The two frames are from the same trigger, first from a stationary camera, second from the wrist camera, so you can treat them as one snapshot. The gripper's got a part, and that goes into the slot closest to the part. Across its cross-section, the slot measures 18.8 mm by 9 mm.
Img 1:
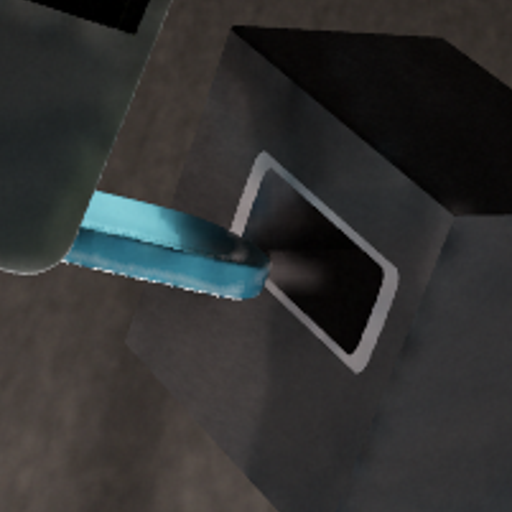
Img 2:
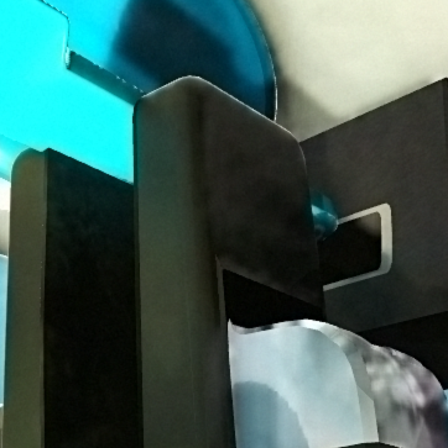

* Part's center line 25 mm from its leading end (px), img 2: x=205, y=179
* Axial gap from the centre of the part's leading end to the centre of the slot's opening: 4.5 mm
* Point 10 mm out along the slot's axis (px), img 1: x=218, y=261

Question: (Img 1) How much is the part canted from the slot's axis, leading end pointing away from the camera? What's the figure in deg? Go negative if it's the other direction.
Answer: -4.3

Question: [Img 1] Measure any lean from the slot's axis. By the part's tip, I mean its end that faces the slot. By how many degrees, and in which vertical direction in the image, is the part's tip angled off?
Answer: 12.0° down

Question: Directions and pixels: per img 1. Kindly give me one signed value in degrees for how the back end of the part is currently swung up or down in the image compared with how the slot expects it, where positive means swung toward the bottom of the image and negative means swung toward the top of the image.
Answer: -12.0°
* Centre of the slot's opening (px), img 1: x=309, y=259
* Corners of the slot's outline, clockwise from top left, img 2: x=283, y=243, x=381, y=209, x=382, y=268, x=280, y=298
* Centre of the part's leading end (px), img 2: x=314, y=234
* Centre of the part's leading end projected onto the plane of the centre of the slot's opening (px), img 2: x=335, y=245
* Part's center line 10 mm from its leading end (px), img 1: x=162, y=244

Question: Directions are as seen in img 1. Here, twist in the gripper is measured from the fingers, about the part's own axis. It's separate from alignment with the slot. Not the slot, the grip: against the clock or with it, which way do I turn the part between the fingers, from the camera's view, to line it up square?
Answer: with

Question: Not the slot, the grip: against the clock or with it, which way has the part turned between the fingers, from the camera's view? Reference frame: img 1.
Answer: against
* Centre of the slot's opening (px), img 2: x=329, y=255
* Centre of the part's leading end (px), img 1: x=257, y=266

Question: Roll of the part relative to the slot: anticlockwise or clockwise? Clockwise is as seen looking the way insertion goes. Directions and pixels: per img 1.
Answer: Anticlockwise

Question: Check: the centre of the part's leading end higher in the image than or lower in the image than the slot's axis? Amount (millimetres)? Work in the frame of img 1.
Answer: 0.5 mm lower
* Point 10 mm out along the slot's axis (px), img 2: x=281, y=230
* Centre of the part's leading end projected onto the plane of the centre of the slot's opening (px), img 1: x=297, y=265

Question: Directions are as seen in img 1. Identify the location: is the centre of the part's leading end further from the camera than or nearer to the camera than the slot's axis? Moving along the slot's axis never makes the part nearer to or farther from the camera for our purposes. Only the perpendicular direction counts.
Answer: Further

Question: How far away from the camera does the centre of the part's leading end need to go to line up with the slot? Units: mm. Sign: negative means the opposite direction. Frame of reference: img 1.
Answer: -1.6

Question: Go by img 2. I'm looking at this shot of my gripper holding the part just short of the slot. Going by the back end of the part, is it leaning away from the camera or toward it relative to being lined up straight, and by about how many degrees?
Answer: Toward the camera, 12.7°

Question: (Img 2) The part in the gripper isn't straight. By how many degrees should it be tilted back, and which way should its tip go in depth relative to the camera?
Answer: 12.7°, tip toward the camera
